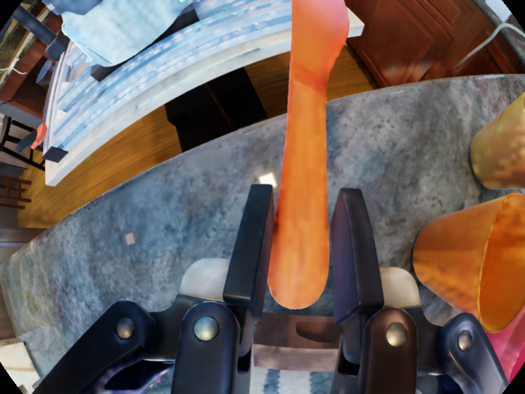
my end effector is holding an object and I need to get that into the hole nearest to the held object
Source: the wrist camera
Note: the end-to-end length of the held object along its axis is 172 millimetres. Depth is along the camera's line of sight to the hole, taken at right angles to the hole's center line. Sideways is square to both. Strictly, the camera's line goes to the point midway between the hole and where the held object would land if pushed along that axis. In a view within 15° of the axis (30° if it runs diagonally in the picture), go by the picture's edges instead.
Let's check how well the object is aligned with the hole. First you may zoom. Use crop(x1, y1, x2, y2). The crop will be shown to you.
crop(130, 60, 450, 380)
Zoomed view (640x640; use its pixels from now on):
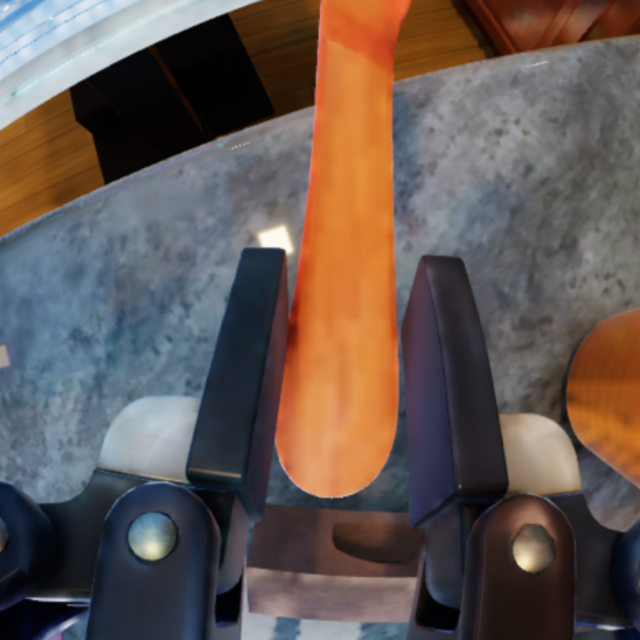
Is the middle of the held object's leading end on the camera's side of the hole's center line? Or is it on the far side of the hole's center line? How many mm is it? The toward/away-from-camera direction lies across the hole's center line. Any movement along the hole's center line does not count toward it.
Camera's side, 10.9 mm
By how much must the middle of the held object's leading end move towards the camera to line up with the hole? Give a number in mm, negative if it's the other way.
-10.9
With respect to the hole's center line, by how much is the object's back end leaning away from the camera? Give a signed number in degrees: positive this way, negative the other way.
13
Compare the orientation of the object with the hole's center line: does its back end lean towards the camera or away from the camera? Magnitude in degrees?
Away, 13°
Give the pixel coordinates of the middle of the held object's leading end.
(326, 489)
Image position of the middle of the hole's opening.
(383, 543)
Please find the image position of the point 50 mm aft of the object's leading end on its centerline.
(353, 257)
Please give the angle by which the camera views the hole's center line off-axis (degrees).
31°
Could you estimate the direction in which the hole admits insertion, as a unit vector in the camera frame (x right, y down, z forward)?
[-0.01, 0.90, 0.43]
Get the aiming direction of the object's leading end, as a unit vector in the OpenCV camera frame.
[-0.04, 0.98, 0.21]
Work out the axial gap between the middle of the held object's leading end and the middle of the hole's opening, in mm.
34.8 mm
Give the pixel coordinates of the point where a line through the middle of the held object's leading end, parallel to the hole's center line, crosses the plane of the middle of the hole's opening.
(312, 558)
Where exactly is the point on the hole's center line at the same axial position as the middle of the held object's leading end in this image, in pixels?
(413, 471)
